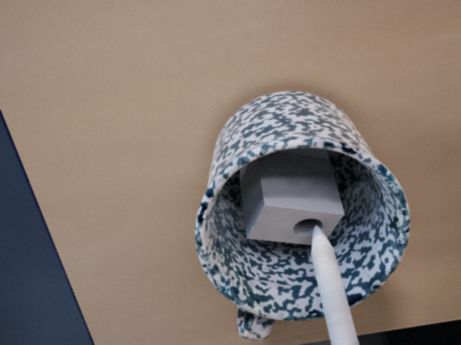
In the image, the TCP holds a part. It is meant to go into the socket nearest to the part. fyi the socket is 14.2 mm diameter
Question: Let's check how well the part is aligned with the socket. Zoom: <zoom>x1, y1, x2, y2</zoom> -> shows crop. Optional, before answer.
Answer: <zoom>240, 180, 380, 320</zoom>
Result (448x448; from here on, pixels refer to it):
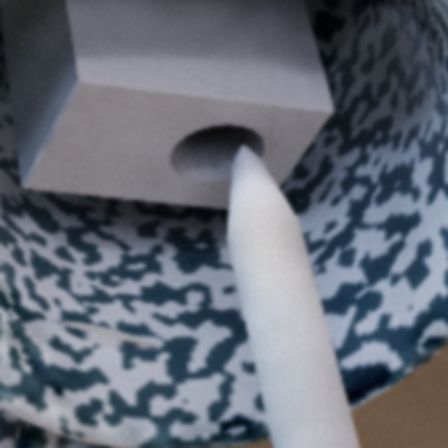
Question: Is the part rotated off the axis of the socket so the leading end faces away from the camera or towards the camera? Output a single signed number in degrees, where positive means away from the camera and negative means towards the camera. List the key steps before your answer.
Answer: If it were straight, the part would be seen about 55° from end-on
It's seen about 50° from end-on
Its rear end leans 55 - 50 = 5° towards the camera, so its leading end points away from the camera
=> 5
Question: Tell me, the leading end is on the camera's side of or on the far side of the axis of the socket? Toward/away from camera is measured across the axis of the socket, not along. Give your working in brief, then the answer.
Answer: Leading end at [243, 148], socket at [217, 153]
Gap along the axis ≈ 1.1 mm
Pushed straight in, it lands at [241, 142]
Its miss has a component of 6.1 px towards the camera
Scale that way ≈ 3.85 px/mm
Offset = 6.1 / 3.85 = 1.6 mm
=> camera's side
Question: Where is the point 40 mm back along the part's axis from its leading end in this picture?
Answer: [298, 375]
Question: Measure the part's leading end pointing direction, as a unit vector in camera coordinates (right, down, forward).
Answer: [-0.07, -0.68, 0.73]
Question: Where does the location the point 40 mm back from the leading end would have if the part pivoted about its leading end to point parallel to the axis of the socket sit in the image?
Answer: [298, 391]
